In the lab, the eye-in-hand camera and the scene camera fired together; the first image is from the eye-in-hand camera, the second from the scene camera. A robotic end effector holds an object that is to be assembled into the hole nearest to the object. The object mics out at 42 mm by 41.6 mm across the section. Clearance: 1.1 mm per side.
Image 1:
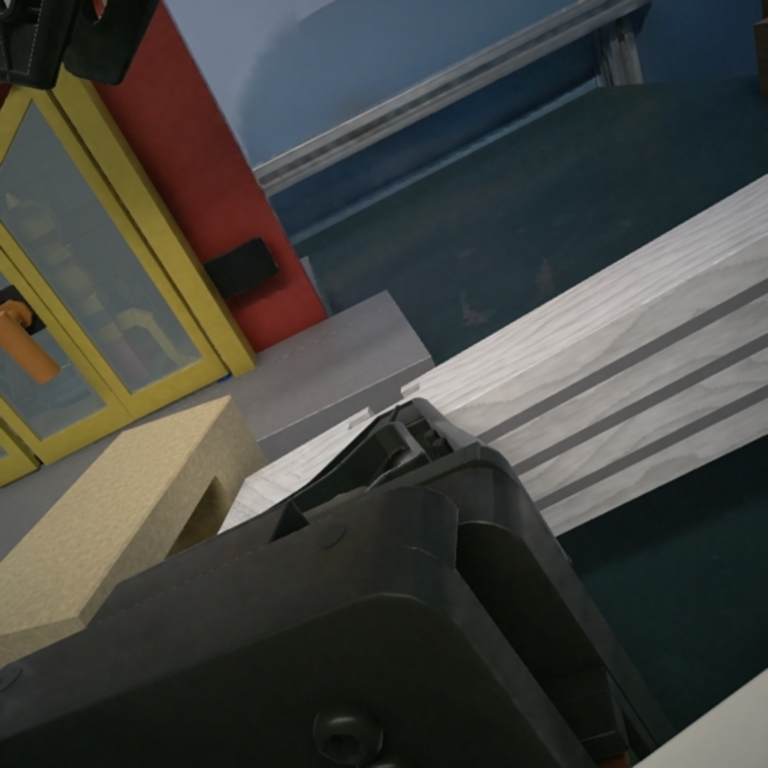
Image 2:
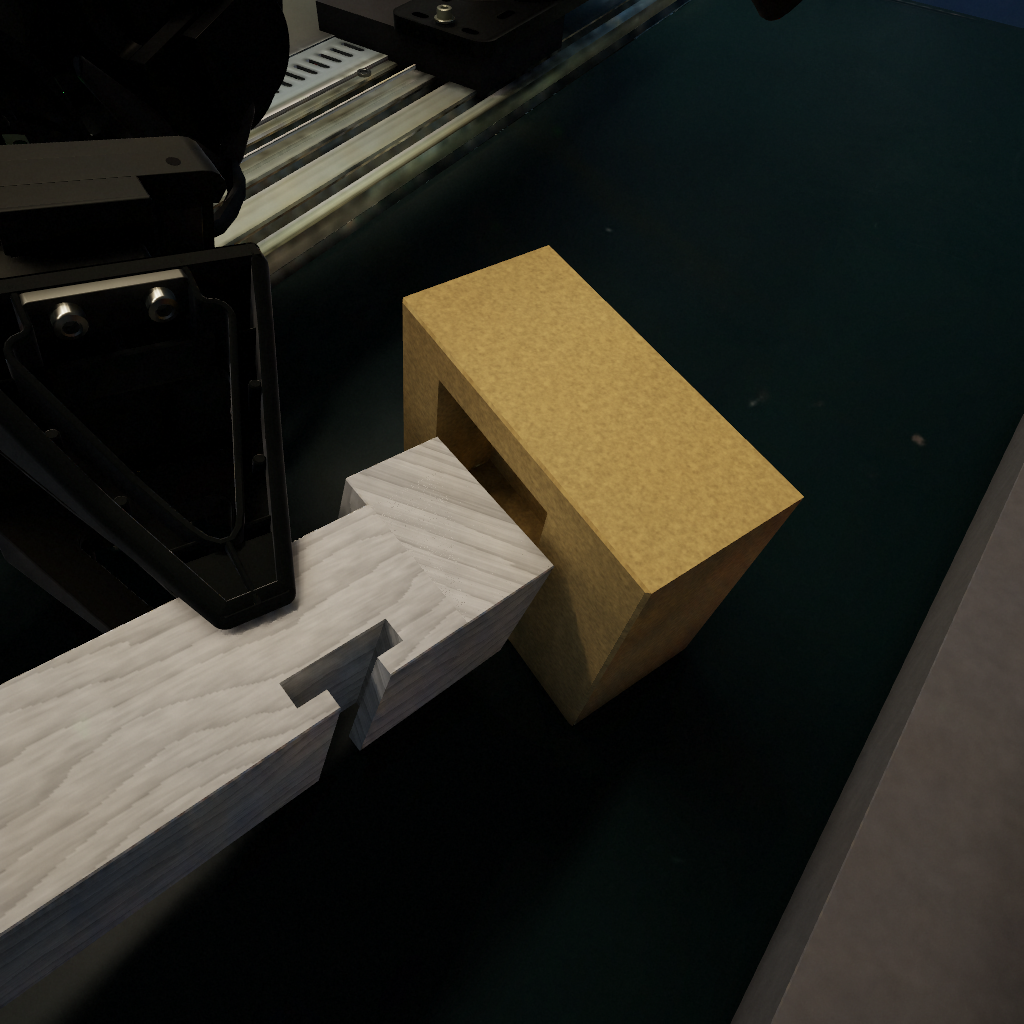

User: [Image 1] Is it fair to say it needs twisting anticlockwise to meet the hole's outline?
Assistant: Yes
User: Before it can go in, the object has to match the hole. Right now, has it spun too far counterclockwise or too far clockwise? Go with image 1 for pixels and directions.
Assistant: clockwise
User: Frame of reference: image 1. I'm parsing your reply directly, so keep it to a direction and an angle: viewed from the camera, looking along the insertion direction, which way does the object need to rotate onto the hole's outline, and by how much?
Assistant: counterclockwise 4°
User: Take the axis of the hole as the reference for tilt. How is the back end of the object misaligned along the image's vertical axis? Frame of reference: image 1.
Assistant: Tilted up
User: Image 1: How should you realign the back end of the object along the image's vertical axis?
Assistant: Tilt it down
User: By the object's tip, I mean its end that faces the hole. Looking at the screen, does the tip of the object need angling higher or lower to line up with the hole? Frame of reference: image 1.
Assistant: Higher
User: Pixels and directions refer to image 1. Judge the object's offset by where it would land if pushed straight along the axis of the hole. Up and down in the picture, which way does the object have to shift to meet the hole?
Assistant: Down
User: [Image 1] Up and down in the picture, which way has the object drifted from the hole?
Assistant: Up
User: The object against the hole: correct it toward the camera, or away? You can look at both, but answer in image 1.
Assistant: toward the camera
